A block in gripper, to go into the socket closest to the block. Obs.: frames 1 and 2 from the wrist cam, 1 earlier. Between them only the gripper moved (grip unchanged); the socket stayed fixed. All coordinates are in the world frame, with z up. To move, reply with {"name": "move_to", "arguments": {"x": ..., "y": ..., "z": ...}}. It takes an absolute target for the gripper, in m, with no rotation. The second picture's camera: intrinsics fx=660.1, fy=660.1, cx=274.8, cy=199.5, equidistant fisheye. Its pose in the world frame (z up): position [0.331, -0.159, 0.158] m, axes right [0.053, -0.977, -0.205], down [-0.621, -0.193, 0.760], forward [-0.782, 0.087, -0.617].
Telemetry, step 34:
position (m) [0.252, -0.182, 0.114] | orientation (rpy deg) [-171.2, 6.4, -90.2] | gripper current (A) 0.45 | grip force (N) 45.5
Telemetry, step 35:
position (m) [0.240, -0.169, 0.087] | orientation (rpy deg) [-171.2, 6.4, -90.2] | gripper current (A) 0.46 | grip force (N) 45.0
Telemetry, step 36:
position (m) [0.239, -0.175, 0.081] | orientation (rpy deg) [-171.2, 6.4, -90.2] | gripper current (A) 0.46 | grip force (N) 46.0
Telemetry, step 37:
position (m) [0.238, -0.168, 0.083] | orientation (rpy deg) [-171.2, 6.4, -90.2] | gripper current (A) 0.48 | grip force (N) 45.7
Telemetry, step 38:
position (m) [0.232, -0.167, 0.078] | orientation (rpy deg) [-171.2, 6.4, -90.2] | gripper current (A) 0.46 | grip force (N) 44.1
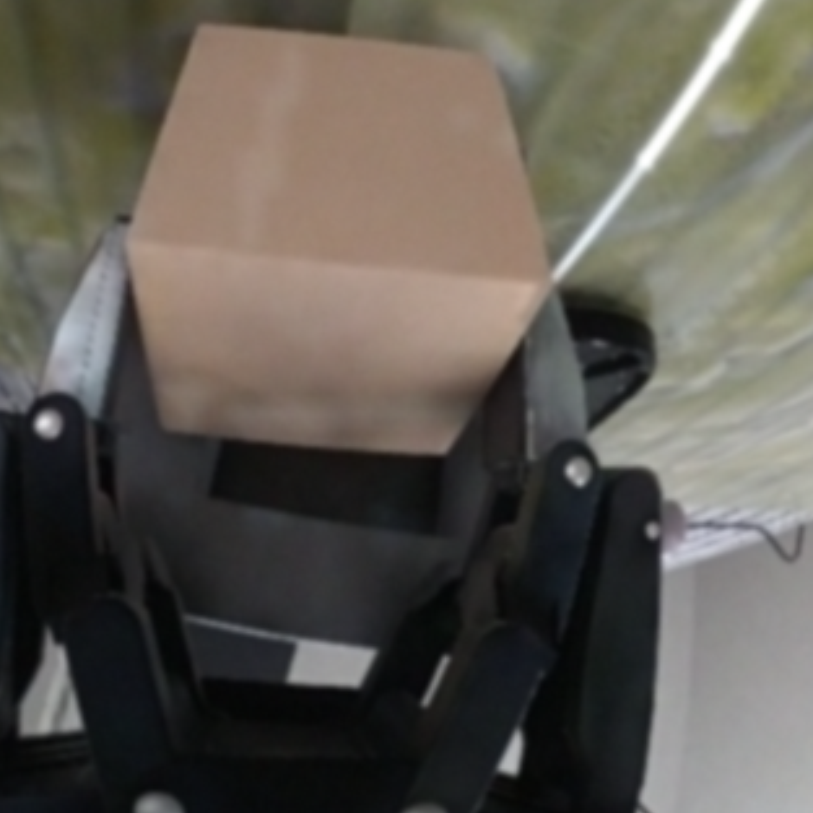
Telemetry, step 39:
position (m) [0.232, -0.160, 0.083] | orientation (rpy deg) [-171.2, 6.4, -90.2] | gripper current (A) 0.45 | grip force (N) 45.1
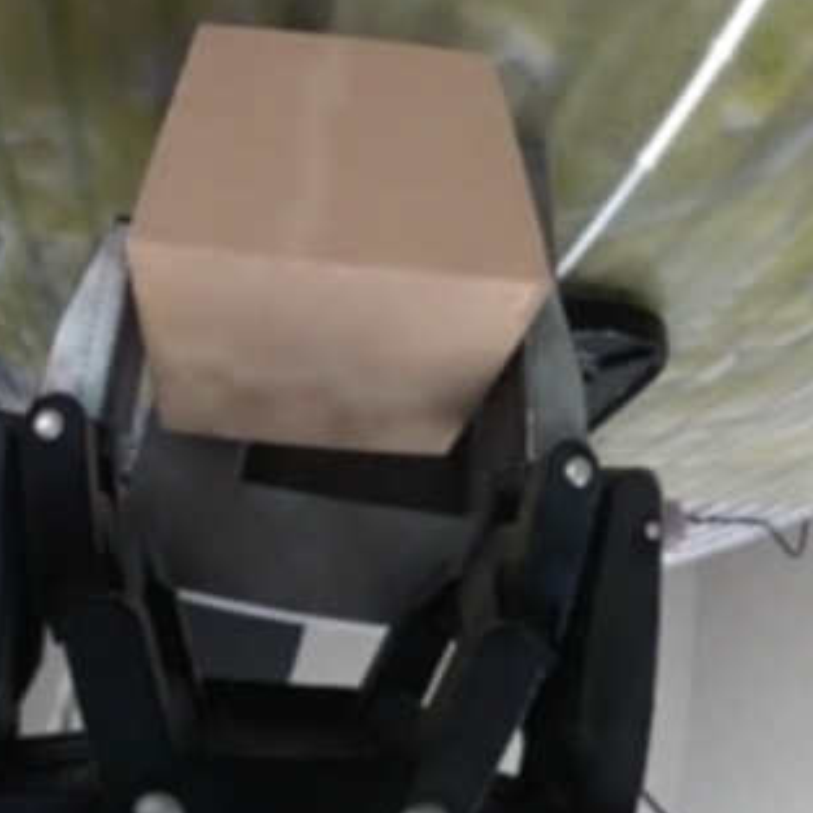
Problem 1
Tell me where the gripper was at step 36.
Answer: [0.239, -0.175, 0.081]
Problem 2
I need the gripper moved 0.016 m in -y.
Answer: {"name": "move_to", "arguments": {"x": 0.232, "y": -0.176, "z": 0.083}}
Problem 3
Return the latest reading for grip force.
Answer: 45.1 N
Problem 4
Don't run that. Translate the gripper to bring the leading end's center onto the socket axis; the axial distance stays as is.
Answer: {"name": "move_to", "arguments": {"x": 0.232, "y": -0.181, "z": 0.090}}
